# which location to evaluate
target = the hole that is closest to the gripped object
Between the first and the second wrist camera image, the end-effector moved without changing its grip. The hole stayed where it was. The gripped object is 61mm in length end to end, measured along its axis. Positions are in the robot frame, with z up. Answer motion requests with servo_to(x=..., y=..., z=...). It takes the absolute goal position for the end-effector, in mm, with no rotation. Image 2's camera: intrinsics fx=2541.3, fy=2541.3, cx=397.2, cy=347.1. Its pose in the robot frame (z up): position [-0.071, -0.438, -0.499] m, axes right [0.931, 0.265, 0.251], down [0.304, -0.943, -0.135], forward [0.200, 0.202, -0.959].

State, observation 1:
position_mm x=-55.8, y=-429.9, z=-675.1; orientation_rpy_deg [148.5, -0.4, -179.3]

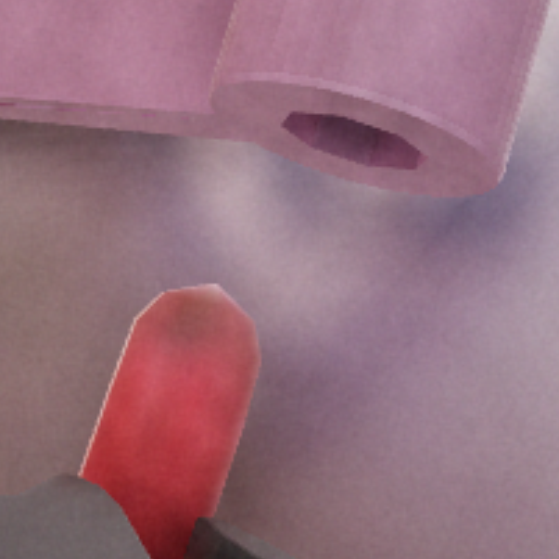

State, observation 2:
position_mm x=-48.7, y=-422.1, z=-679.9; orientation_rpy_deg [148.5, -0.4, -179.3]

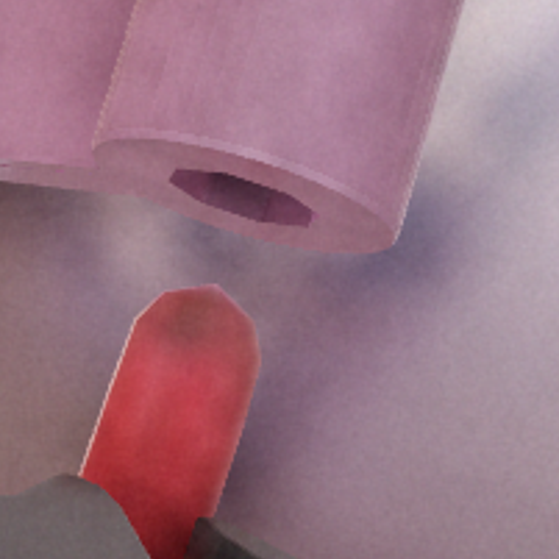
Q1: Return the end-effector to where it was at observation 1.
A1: servo_to(x=-55.8, y=-429.9, z=-675.1)

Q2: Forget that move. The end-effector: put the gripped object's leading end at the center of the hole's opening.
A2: servo_to(x=-49.0, y=-416.7, z=-675.9)
